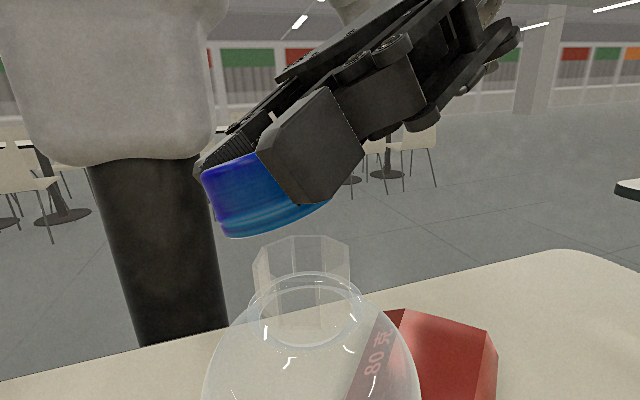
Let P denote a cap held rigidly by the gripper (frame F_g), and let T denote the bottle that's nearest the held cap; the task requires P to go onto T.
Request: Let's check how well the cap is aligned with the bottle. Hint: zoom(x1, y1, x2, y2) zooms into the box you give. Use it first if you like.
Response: zoom(200, 130, 400, 330)
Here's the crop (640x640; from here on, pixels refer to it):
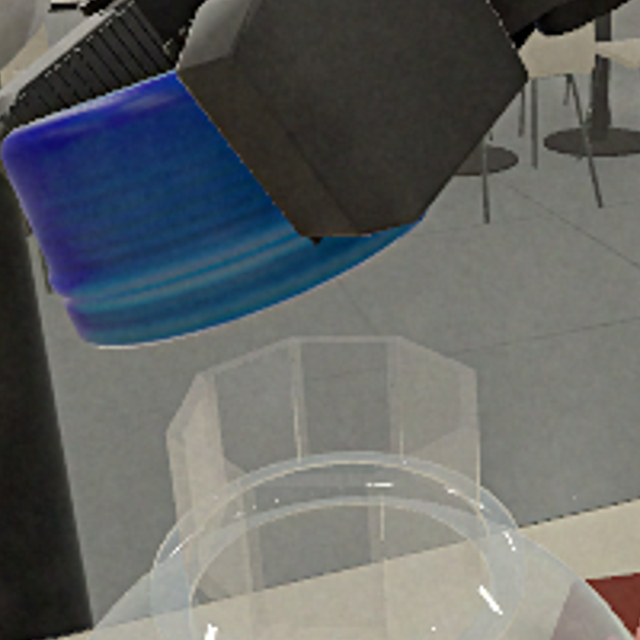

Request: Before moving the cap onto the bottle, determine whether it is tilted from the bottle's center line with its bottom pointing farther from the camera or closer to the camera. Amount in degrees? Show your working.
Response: If it were straight, the cap would be seen about 70° from end-on
It's seen about 77° from end-on
Its top leans 77 - 70 = 7° farther from the camera, so its bottom points closer to the camera
Final answer: closer, 7°

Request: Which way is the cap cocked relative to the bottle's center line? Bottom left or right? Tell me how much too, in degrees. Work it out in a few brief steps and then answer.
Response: Bottom at (258, 260)
10 mm back along its center line: (214, 150)
If it were straight, that would be at (247, 146)
The difference has a component of 34.3 px left
At about 12.34 px/mm, that's 34.3 / 12.34 = 2.8 mm
Its top leans asin(2.8 / 10) = 16° that way, so its bottom points right
Final answer: right, 16°

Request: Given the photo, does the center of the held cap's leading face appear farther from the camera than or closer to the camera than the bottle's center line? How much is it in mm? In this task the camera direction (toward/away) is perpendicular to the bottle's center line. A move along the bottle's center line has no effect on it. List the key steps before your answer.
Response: Bottom at (258, 260), bottle at (327, 399)
Gap along the axis ≈ 10.3 mm
Pushed straight on, it lands at (268, 369)
Its miss has a component of 35.6 px farther from the camera
Scale that way ≈ 5.52 px/mm
Offset = 35.6 / 5.52 = 6.4 mm
Final answer: farther, 6.4 mm

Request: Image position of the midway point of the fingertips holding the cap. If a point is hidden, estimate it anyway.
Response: (122, 184)

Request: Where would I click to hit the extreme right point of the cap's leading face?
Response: (431, 196)

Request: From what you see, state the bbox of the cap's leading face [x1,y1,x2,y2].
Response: [79, 189, 433, 351]

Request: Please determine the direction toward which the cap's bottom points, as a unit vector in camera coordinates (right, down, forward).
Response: [0.33, 0.91, 0.23]
